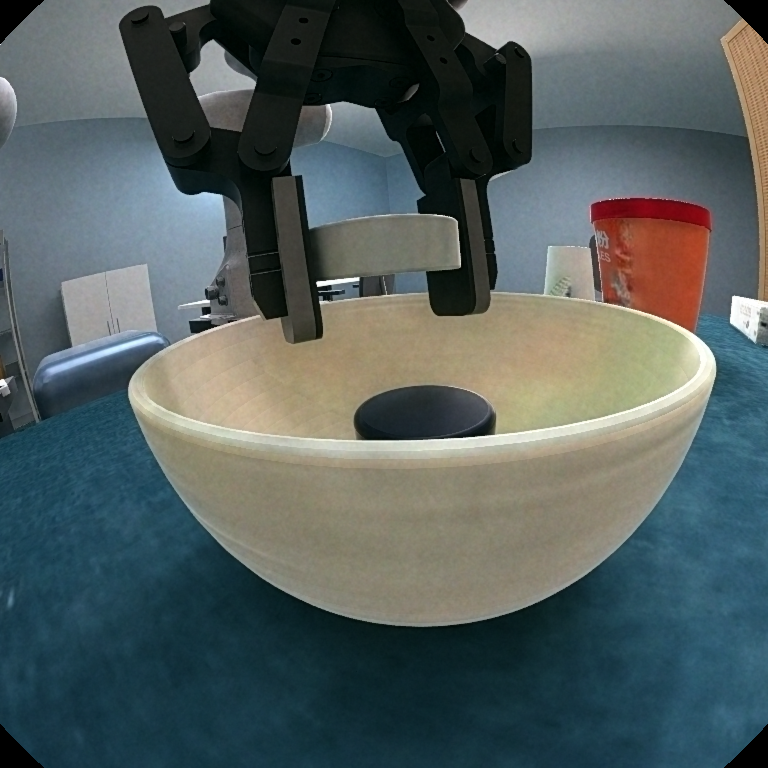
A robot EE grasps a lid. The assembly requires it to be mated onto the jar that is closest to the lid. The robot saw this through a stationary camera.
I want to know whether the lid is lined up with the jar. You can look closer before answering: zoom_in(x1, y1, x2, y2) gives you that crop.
zoom_in(250, 180, 550, 480)
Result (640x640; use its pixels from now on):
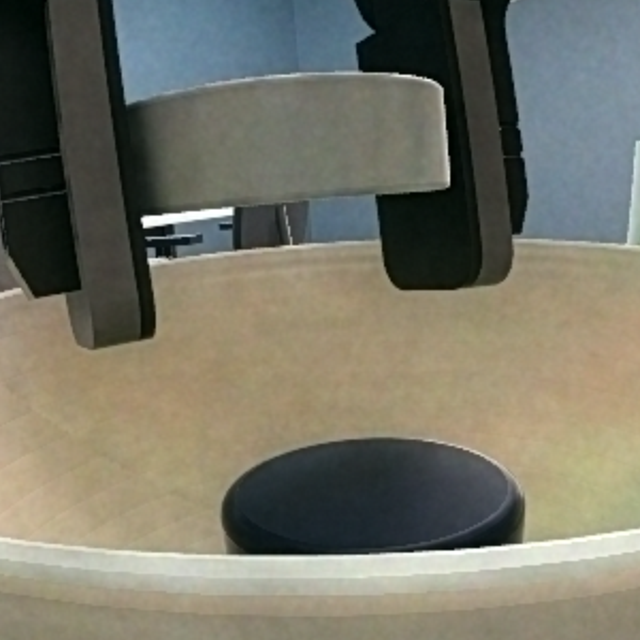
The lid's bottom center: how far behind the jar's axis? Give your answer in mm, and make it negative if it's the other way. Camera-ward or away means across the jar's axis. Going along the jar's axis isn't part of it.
+14
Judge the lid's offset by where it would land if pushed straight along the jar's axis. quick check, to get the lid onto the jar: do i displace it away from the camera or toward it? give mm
toward the camera, 14 mm
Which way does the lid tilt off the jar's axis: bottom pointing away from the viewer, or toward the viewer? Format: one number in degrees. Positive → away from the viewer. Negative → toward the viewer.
-0.4
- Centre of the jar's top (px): [371, 483]
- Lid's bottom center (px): [283, 199]
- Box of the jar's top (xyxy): [223, 433, 522, 556]
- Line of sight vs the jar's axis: 66.8 deg
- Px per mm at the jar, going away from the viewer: 3.5
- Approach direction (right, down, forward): [0.08, 0.94, 0.33]
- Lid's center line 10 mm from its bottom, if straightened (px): [276, 118]
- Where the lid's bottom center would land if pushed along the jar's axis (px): [301, 443]
